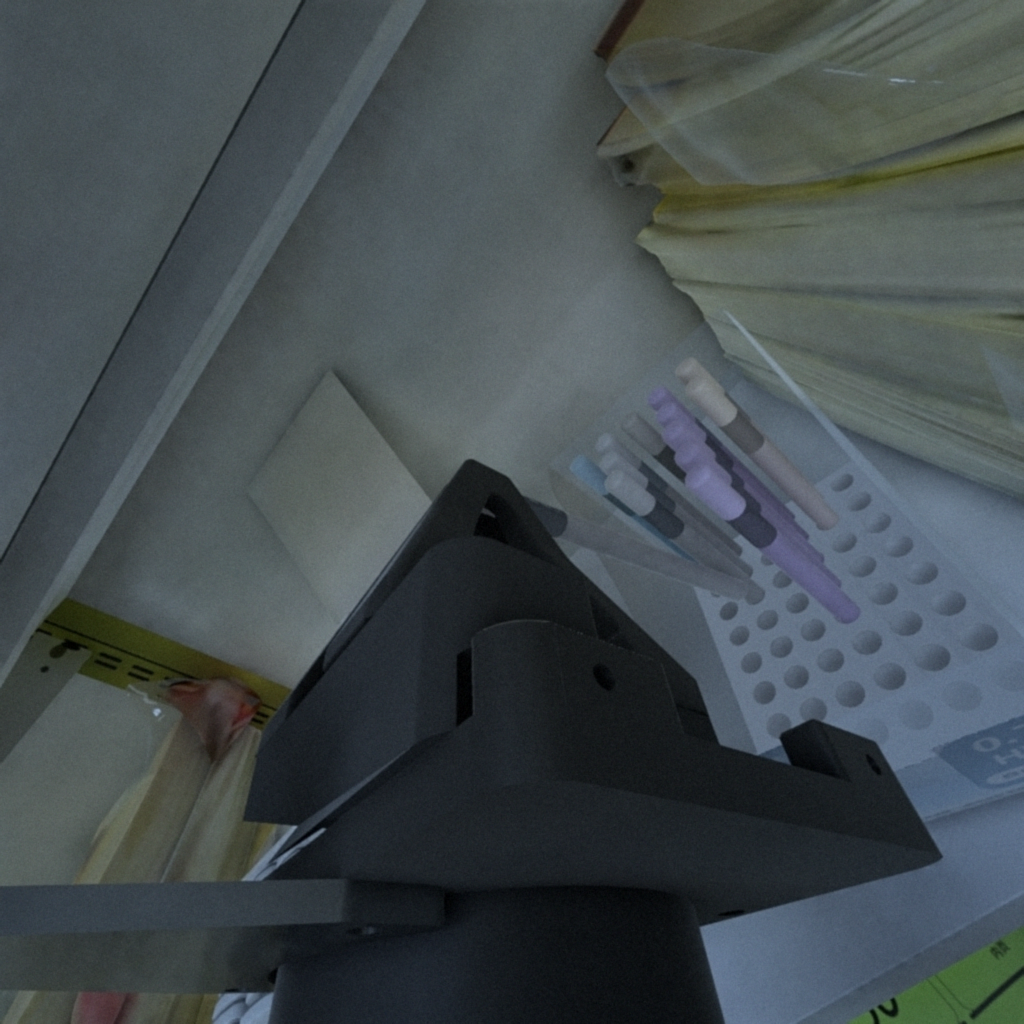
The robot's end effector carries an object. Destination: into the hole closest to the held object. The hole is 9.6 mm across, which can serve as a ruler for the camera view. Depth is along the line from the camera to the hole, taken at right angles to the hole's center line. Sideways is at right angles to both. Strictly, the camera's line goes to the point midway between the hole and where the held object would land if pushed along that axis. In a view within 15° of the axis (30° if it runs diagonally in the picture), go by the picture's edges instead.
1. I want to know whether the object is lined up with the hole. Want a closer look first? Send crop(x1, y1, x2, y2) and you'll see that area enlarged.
crop(680, 540, 820, 680)
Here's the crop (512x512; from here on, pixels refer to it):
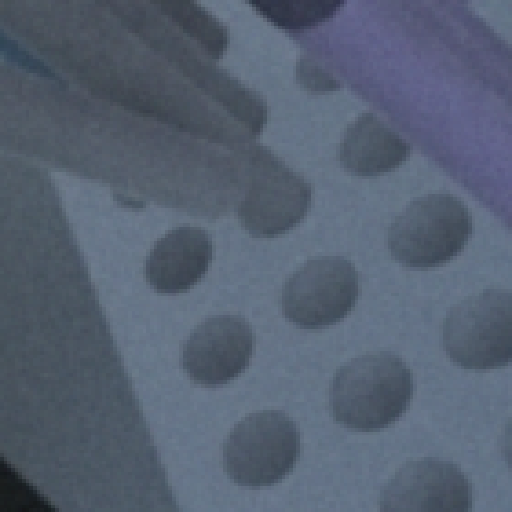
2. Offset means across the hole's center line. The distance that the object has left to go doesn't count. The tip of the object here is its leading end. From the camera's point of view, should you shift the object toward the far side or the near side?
The near side
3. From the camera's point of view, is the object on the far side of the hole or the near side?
The far side
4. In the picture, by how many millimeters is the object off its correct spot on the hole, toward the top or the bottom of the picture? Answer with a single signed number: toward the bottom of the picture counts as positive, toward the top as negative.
-2 mm
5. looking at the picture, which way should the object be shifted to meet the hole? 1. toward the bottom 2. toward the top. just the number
1
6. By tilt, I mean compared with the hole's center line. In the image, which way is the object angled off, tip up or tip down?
Tip up
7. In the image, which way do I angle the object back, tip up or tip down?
Tip down
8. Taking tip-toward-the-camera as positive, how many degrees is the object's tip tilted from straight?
-10.0 degrees
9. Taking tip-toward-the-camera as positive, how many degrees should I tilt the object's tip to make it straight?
10.0 degrees
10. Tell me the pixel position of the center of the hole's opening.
(317, 290)
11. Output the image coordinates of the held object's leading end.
(215, 186)
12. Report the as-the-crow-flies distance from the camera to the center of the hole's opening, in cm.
24.5 cm
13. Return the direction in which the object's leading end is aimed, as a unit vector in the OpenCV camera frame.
[0.80, 0.29, 0.53]
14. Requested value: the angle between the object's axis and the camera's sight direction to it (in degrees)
33.3°
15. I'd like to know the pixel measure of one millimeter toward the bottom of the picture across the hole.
8.8
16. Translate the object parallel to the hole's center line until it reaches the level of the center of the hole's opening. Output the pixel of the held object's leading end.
(308, 260)
